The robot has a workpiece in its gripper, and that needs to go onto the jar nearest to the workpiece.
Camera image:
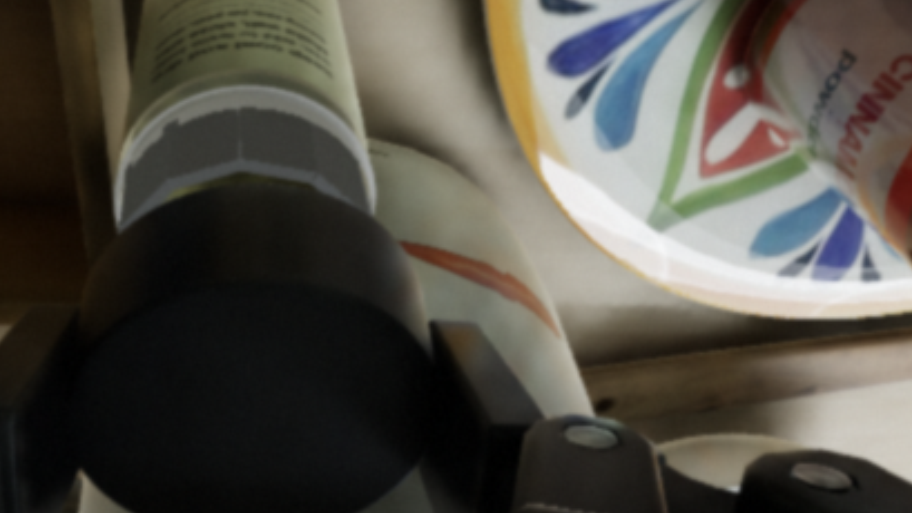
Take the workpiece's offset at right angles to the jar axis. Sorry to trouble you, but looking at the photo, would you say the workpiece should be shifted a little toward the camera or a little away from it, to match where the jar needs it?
away
